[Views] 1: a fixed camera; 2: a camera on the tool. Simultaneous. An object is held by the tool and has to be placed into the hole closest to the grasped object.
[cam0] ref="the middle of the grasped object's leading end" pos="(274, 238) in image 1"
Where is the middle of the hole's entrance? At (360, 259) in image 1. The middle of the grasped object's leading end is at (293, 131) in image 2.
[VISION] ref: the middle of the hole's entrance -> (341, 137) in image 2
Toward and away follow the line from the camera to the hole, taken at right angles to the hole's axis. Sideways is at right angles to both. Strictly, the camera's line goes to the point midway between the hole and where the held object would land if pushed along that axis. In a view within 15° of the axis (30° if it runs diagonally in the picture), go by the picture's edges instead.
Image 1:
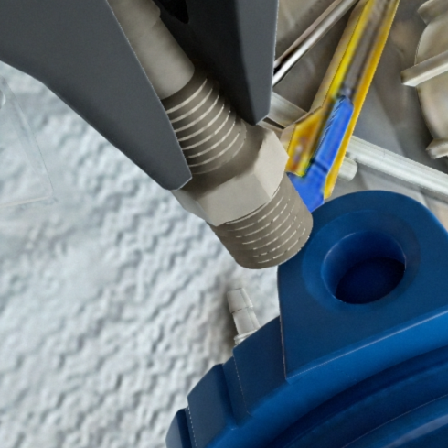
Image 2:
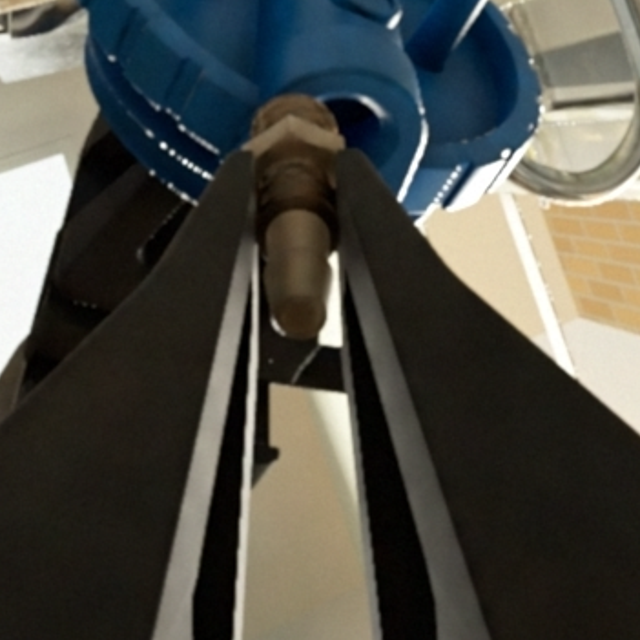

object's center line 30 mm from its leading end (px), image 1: (163, 76)
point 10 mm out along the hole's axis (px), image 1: (344, 223)
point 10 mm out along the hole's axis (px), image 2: (344, 178)
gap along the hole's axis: 0.0081 m
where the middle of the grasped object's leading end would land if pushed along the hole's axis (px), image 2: (293, 99)
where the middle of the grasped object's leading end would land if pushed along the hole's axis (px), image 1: (291, 266)
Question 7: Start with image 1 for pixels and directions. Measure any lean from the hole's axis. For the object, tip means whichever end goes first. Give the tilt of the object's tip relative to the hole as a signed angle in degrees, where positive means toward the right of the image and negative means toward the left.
+4°
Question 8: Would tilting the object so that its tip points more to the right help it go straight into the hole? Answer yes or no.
no
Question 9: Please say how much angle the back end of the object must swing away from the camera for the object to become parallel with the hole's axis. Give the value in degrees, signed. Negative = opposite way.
-13
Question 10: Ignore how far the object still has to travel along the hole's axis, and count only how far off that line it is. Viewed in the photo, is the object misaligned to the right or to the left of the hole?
Left
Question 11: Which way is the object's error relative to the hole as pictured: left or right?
Left
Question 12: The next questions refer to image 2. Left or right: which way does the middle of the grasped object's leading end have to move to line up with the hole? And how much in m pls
right, 0.0077 m
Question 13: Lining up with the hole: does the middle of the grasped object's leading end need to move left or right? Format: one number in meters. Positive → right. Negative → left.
0.0077
